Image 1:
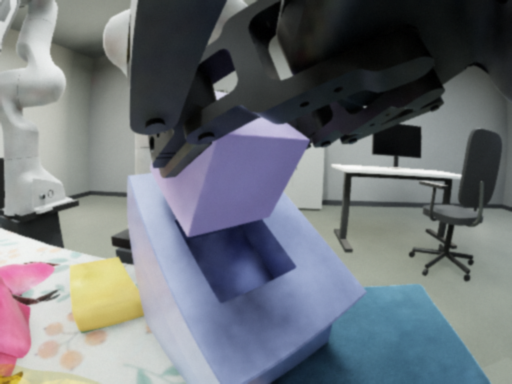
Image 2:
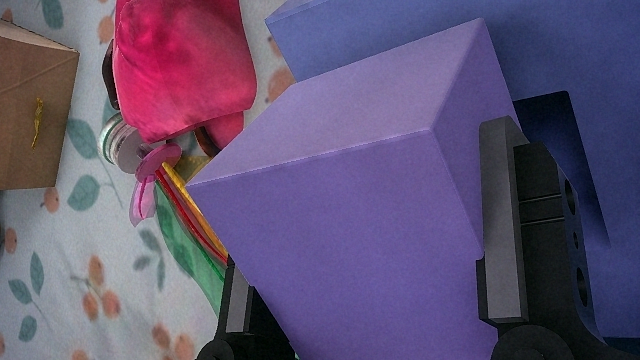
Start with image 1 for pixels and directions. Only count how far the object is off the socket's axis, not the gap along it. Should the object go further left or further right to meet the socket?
right

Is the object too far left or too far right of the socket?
left

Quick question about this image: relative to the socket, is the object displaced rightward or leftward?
It's displaced leftward.

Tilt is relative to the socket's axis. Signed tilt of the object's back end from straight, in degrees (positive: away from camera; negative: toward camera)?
+5°

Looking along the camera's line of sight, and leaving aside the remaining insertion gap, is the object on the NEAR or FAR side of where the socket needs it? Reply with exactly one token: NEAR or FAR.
FAR

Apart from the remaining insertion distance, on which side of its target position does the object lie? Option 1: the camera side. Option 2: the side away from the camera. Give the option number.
2
